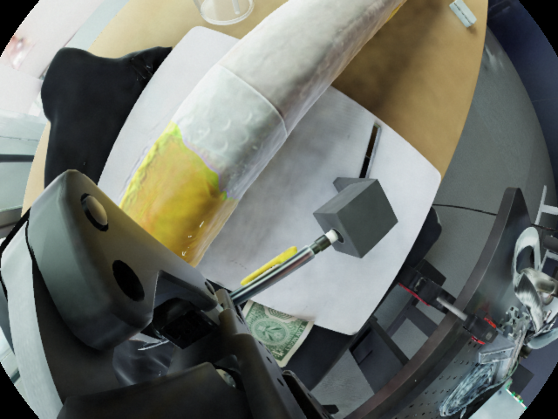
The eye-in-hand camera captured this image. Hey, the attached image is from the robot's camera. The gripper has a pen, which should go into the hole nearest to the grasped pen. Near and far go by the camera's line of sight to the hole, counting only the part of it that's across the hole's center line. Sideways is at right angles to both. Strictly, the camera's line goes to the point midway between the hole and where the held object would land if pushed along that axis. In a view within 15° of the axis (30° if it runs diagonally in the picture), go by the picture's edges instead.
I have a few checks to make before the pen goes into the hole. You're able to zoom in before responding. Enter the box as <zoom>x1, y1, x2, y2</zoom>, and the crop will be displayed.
<zoom>270, 190, 370, 290</zoom>
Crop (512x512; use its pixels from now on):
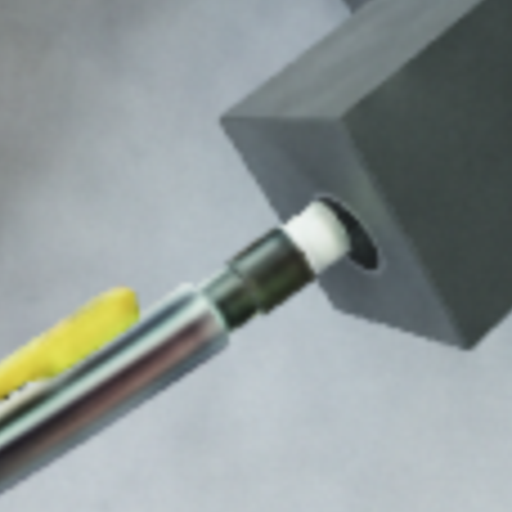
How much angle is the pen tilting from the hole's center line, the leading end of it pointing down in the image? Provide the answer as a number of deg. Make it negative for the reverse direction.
4
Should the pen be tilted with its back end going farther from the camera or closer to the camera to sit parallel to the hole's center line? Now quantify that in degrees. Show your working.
If it were straight, the pen would be seen about 70° from end-on
It's seen about 76° from end-on
Its back end leans 76 - 70 = 6° farther from the camera, so its leading end points closer to the camera
Answer: 6° closer
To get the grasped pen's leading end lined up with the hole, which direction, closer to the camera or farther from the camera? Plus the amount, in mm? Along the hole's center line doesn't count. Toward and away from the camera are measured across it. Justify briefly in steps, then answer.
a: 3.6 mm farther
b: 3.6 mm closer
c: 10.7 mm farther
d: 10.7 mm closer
Leading end at (334, 224), hole at (347, 234)
Gap along the axis ≈ 1.8 mm
Pushed straight in, it lands at (347, 214)
Its miss has a component of 12.0 px closer to the camera
Scale that way ≈ 3.3 px/mm
Offset = 12.0 / 3.3 = 3.6 mm
Answer: a
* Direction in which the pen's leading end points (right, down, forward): [0.84, -0.54, 0.10]
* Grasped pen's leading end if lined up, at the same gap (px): (335, 244)
